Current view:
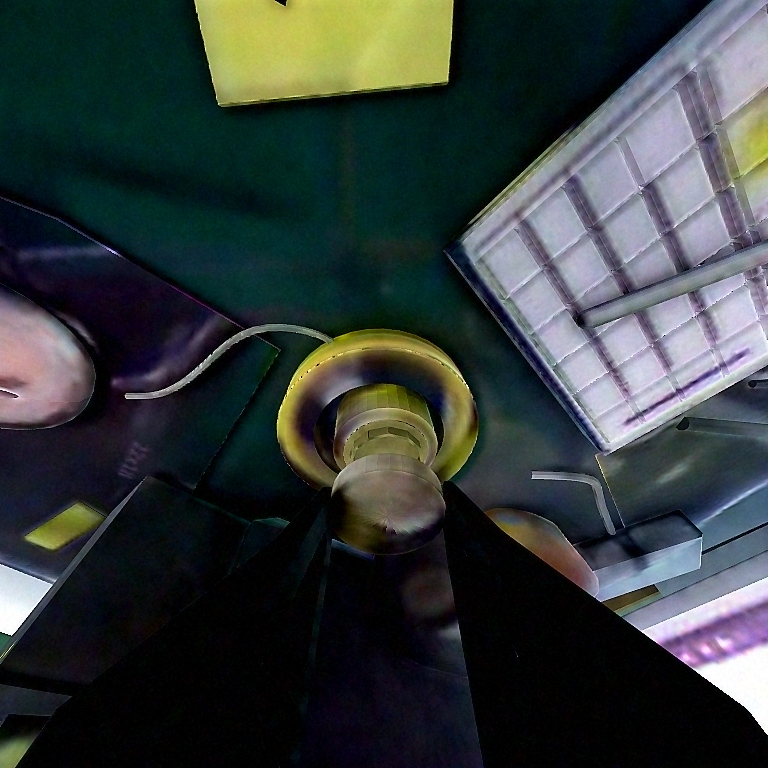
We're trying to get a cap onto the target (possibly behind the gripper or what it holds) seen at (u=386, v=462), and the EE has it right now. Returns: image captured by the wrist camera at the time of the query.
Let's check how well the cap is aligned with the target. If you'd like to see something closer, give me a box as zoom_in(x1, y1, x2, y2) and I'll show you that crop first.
zoom_in(300, 330, 540, 570)
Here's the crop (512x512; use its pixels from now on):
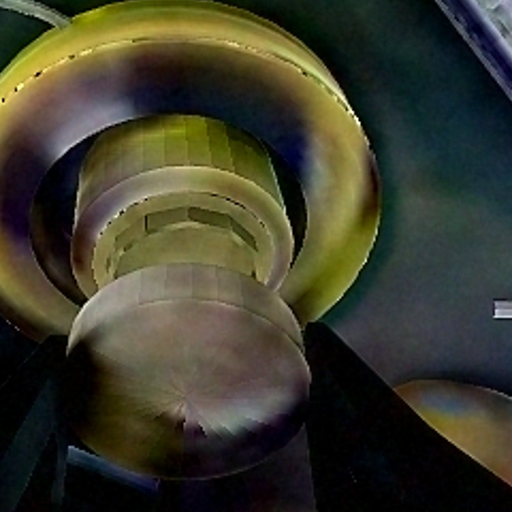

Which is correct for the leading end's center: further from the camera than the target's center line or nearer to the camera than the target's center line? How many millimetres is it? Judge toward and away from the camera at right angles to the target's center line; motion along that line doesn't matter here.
nearer, 11 mm

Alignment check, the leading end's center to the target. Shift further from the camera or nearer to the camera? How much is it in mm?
further, 11 mm

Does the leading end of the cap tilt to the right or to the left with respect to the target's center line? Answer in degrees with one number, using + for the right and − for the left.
2.9

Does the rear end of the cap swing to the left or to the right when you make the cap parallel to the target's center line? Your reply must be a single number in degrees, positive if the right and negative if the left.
2.9

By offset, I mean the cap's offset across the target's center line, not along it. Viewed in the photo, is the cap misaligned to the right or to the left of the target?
Left

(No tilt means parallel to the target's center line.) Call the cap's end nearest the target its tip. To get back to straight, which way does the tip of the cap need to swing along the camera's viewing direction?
Toward the camera

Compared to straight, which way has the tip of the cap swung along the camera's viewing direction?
Away from the camera

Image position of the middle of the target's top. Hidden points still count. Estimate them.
(185, 283)

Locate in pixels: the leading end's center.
(185, 356)

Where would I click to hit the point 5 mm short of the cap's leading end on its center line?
(185, 380)

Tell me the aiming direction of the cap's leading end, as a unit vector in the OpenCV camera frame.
[0.00, -0.44, 0.90]

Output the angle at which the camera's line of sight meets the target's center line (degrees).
45.4 deg

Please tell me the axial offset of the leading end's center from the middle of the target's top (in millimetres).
28 mm

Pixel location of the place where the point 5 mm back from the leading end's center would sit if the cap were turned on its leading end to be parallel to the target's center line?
(187, 382)

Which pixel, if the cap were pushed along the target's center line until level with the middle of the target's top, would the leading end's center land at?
(177, 245)
